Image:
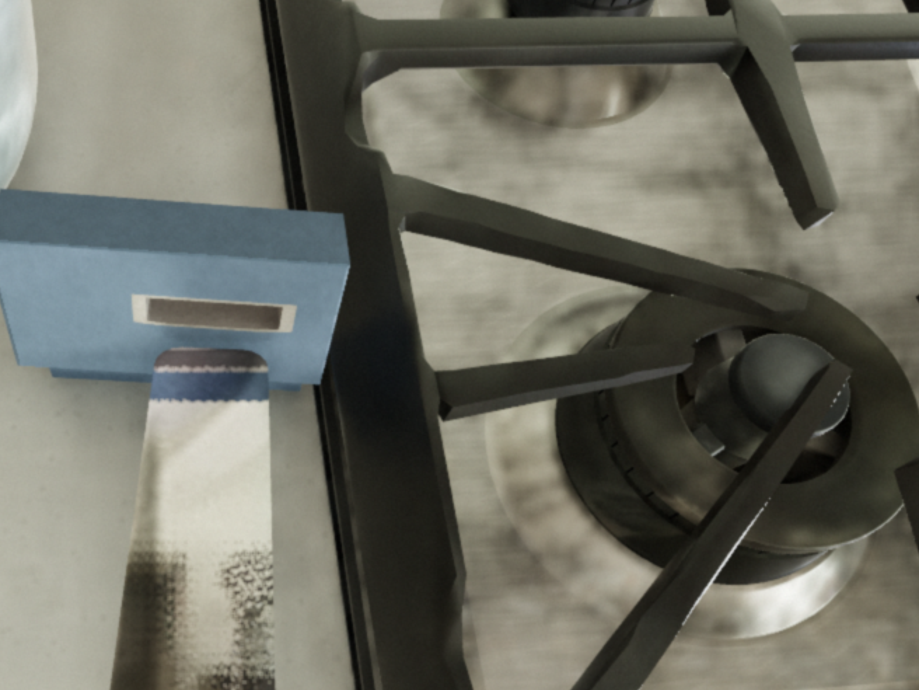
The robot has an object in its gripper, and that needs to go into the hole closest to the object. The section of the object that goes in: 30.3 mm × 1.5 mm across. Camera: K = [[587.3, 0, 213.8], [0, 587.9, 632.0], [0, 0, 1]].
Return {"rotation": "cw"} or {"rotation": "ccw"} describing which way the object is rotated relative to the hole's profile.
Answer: {"rotation": "ccw"}

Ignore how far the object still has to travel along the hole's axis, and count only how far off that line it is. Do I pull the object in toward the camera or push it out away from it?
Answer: Pull it in toward the camera, 7.5 mm.
